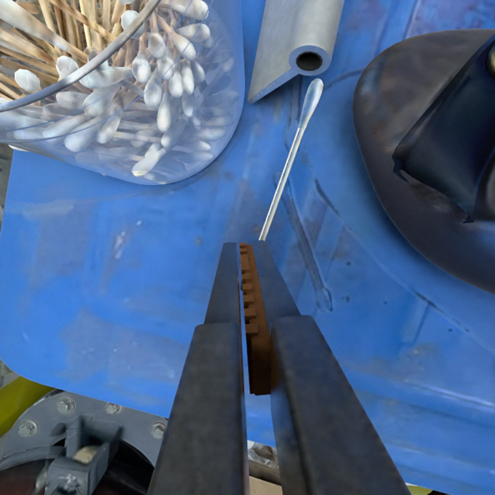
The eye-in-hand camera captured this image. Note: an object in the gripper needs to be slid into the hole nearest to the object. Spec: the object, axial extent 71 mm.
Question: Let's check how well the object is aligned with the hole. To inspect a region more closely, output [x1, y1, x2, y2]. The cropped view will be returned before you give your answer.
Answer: [230, 10, 430, 210]
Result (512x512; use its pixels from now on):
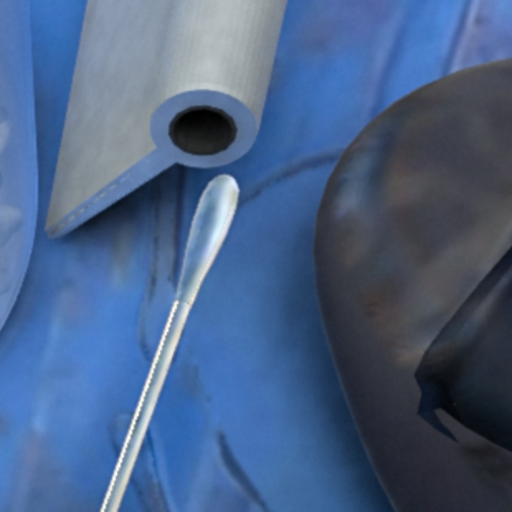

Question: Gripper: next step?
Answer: Tilt the object's back end 8° to the right, pivoting on its leading end. Shift the object 4 mm to the left and 1 mm away from the viewer. Then push it straight in.

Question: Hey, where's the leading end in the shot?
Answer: [226, 179]

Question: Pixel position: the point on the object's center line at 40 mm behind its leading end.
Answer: [113, 499]

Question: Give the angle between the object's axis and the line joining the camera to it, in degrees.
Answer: 59°

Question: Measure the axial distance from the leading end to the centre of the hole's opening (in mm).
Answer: 6 mm

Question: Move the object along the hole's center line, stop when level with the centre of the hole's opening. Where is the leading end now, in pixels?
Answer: [238, 126]

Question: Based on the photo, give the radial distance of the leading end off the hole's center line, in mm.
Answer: 4 mm

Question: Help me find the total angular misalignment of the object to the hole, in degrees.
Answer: 8°
